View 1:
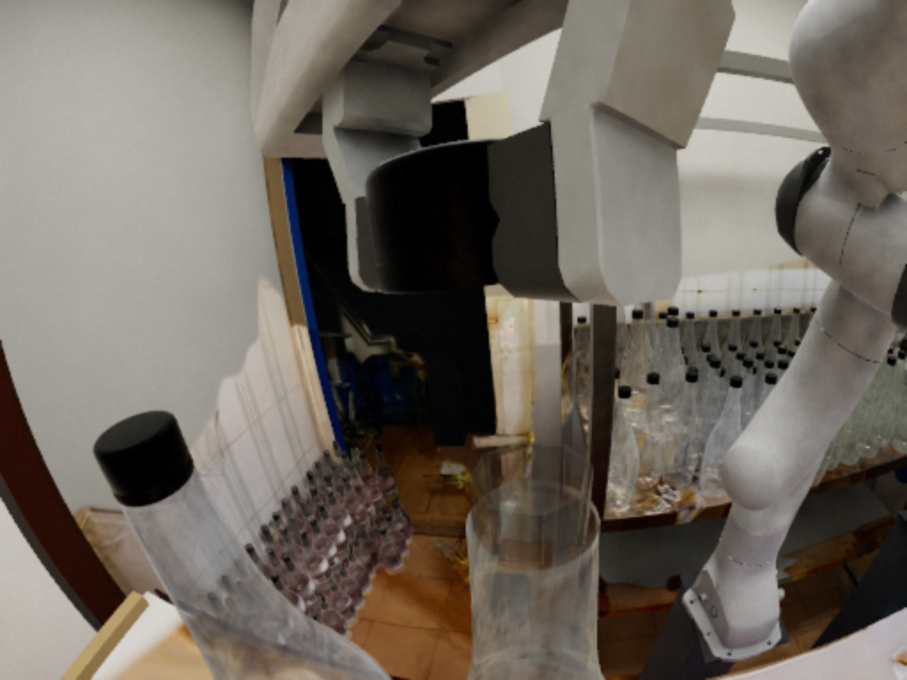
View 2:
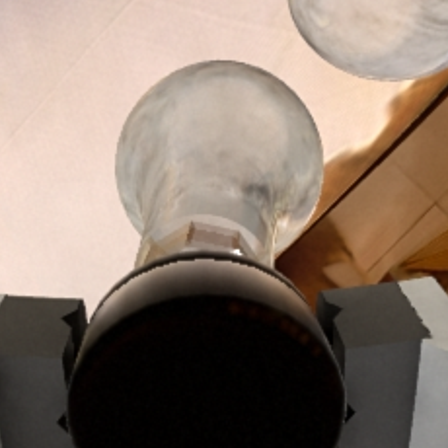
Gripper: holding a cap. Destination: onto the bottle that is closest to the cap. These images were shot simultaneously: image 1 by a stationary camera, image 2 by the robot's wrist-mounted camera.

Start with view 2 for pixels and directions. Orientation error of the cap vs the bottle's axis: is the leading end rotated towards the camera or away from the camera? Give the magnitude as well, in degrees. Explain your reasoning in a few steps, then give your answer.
Leading end at [203, 357]
10 mm back along its center line: [205, 394]
If it were straight, that would be at [198, 393]
The difference has a component of 0.1 px away from the camera
At about 7.45 px/mm, that's 0.1 / 7.45 = 0.0 mm
Its rear end leans asin(0.0 / 10) = 0° that way
So: 0°

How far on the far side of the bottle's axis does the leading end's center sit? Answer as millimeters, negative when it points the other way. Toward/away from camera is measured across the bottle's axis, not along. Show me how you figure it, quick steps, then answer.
View 2: leading end at [203, 357], bottle at [199, 302]
View 1: leading end at [478, 275], bottle at [531, 473]
Let g be the gap along the axis, d the offset away from view 2's camera, and s the offset to the right in view 2
s ≈ 1.9 mm
In view 2 it looks 7.1 mm out along the axis: 0.35 g + 0.94 d - 0.02 s = 7.1
In view 1 it looks 29.1 mm out along the axis: 0.8 g + 0.34 d + 0.5 s = 29.1
Solving: g = 38.0 mm, d = -6.5 mm
So: -6.5

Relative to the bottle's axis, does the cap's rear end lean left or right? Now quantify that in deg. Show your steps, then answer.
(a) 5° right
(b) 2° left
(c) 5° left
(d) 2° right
Leading end at [203, 357]
10 mm back along its center line: [205, 394]
If it were straight, that would be at [198, 393]
The difference has a component of 7.1 px right
At about 8.94 px/mm, that's 7.1 / 8.94 = 0.8 mm
Its rear end leans asin(0.8 / 10) = 5° that way, so its leading end points left
So: a
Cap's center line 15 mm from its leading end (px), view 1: [464, 177]
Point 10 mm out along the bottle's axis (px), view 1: [530, 428]
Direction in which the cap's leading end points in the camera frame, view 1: [0.14, 0.96, 0.24]
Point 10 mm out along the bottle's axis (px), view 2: [195, 322]
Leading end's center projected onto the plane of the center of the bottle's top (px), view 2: [215, 269]
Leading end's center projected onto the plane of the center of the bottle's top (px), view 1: [496, 481]

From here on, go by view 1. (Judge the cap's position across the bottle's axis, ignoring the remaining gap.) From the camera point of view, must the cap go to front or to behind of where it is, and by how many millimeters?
To behind, 1.9 mm

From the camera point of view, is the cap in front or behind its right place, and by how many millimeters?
In front, 1.9 mm

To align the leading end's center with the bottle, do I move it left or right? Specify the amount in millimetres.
Right, 6.7 mm

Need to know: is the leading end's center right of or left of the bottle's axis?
Left
